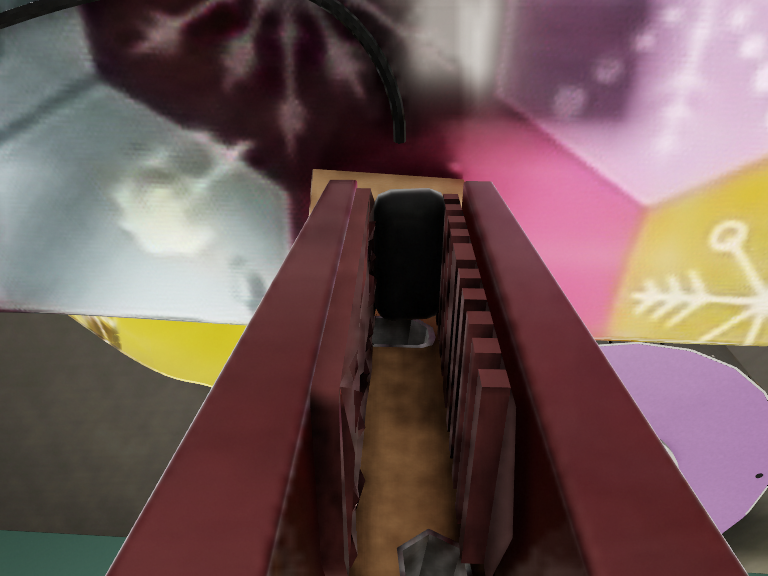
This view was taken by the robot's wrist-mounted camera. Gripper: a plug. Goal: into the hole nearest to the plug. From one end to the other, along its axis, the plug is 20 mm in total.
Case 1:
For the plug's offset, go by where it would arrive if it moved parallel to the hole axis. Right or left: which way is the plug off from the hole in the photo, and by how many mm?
Right, 2 mm
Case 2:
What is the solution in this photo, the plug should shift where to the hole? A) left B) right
A
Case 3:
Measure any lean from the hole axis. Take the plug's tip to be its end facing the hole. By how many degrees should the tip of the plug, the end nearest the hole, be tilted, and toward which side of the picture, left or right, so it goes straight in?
5.9° to the left
